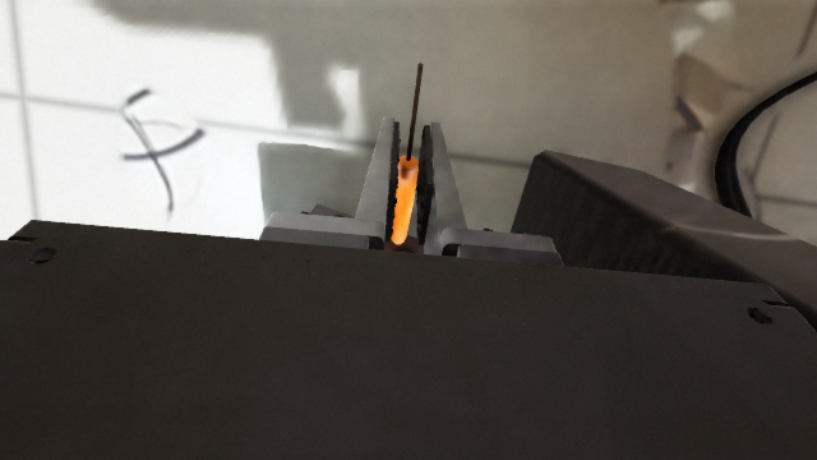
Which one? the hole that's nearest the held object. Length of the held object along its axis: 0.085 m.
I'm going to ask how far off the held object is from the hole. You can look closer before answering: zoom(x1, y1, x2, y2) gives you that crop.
zoom(340, 170, 470, 300)
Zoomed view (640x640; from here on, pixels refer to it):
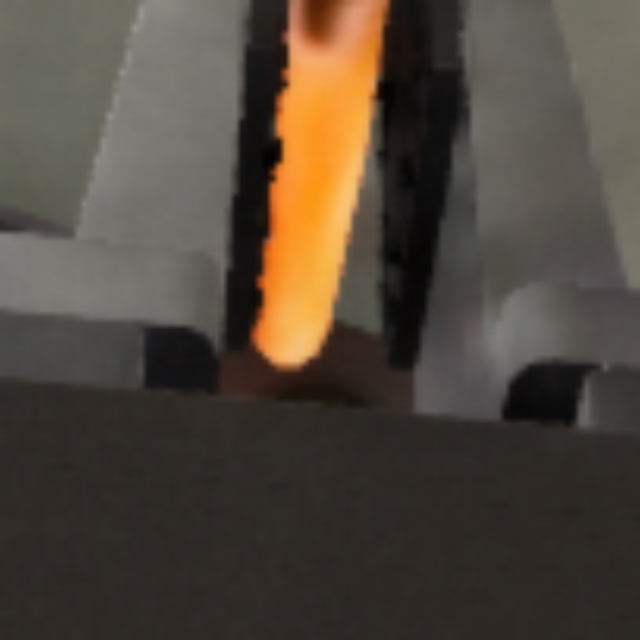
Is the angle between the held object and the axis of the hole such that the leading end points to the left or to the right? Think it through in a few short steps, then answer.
Leading end at (286,346)
30 mm back along its center line: (318,105)
If it were straight, that would be at (344,114)
The difference has a component of 27.4 px to the left
At about 12.05 px/mm, that's 27.4 / 12.05 = 2.3 mm
Its tail end leans asin(2.3 / 30) = 4° that way, so its leading end points to the right
Answer: right
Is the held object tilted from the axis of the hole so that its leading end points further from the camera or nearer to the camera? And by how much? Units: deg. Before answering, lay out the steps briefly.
If it were straight, the held object would be seen about 41° from end-on
It's seen about 42° from end-on
Its tail end leans 42 - 41 = 1° further from the camera, so its leading end points nearer to the camera
Answer: nearer, 1 degree
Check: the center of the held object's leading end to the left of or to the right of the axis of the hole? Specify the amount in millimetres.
left, 5.3 mm
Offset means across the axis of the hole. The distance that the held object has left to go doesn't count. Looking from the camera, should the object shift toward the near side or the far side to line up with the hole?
Near side
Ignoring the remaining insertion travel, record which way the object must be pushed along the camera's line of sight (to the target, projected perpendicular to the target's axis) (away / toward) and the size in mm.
Toward, 7.8 mm
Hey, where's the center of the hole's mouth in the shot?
(323,434)
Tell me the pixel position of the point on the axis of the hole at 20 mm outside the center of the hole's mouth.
(364,288)
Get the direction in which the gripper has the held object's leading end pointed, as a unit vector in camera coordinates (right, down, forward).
[-0.10, 0.68, 0.72]
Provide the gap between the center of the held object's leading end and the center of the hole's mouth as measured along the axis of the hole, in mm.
1.4 mm
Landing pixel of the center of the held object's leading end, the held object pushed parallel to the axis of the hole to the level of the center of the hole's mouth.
(284,356)
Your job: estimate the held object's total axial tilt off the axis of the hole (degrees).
4 degrees
